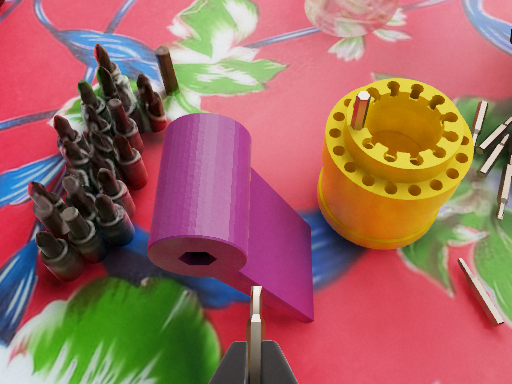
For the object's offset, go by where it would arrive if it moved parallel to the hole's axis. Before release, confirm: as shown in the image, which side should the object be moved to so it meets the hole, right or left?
Left
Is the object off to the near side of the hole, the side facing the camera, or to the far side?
near
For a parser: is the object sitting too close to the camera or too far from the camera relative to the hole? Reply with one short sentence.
It is too close to the camera.
